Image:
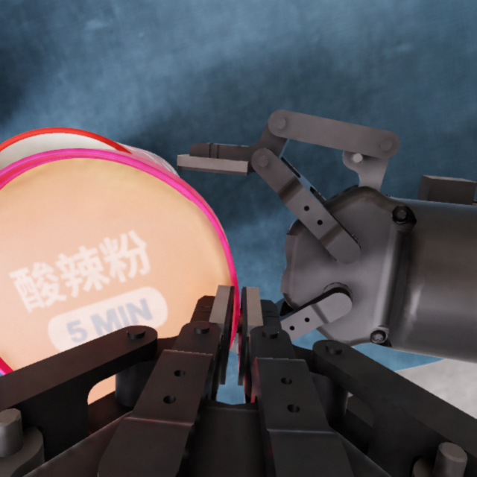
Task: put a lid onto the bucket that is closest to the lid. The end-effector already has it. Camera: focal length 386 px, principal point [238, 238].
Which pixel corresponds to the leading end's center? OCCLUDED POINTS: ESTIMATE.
[105, 287]
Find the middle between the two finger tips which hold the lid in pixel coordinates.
[236, 315]
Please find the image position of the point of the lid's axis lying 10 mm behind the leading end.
[97, 296]
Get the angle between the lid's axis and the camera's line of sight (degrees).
28
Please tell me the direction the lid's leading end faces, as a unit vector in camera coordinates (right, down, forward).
[0.01, -0.24, 0.97]
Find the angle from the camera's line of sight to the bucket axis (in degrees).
29
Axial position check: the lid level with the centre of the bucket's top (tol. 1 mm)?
no
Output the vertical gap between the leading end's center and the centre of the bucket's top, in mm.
22.2
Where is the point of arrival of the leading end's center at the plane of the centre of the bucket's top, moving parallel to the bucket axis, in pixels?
[121, 270]
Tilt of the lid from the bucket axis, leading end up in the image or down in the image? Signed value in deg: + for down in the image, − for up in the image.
1
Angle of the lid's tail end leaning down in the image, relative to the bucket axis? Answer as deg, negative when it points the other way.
-1
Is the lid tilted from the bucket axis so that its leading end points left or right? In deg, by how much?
0 deg
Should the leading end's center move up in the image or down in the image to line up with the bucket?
up
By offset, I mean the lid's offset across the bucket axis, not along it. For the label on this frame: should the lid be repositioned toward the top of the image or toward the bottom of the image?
Top
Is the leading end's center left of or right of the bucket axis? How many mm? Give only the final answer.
25.5 mm right
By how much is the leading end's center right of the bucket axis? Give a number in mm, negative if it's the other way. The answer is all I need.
25.5
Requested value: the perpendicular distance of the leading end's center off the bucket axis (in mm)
28.9
